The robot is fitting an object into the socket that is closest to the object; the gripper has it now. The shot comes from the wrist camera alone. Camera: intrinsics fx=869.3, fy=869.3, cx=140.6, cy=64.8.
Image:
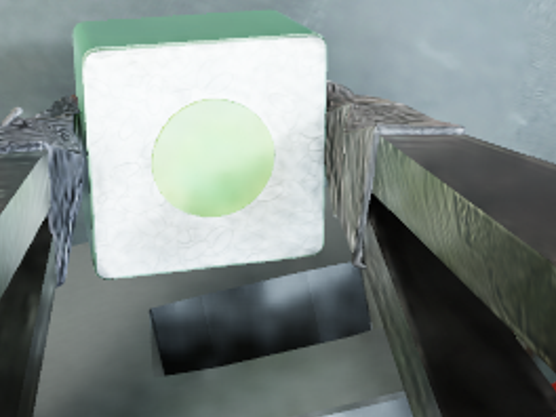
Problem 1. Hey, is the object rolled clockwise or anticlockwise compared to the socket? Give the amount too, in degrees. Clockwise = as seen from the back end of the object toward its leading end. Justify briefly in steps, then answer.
Across its leading end, its midline runs from (88, 251) to (301, 227)
Matched to the socket, that would run from (88, 246) to (305, 233)
So it's rolled about 6° anticlockwise
=> Anticlockwise, 6°
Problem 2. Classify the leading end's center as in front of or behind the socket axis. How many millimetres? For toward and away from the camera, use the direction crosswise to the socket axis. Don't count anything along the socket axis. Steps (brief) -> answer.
Leading end at (197, 239), socket at (266, 315)
Gap along the axis ≈ 14.5 mm
Pushed straight in, it lands at (214, 316)
Its miss has a component of 8.5 px away from the viewer
Scale that way ≈ 2.75 px/mm
Offset = 8.5 / 2.75 = 3.1 mm
=> Behind, 3.1 mm
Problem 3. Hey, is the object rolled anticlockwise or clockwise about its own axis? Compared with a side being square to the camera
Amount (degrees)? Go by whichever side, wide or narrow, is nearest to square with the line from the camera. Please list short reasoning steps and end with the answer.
Across its leading end, its midline runs from (88, 251) to (301, 227)
Square to the camera, that would run from (89, 241) to (307, 237)
So it's rolled about 12° anticlockwise
=> Anticlockwise, 12°
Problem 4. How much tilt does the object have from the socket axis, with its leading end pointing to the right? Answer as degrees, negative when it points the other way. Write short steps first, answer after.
Leading end at (197, 239)
30 mm back along its center line: (192, 69)
If it were straight, that would be at (158, 70)
The difference has a component of 33.3 px to the right
At about 6.12 px/mm, that's 33.3 / 6.12 = 5.4 mm
Its back end leans asin(5.4 / 30) = 10° that way, so its leading end points to the left
=> -10
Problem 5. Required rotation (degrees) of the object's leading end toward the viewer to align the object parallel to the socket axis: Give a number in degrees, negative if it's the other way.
4
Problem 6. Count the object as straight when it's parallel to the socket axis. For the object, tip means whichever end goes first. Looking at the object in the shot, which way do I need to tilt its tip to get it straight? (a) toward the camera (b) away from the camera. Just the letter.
a
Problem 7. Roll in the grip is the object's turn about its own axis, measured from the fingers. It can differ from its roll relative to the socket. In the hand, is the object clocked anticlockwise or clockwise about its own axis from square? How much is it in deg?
Anticlockwise, 10°
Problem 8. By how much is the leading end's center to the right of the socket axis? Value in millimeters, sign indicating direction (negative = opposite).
-8.6
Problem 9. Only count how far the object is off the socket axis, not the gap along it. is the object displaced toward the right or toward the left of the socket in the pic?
toward the left
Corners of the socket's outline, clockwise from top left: (146, 308), (360, 258), (408, 323), (154, 382)
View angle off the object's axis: 64°
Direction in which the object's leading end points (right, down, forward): [0.04, 0.97, 0.25]
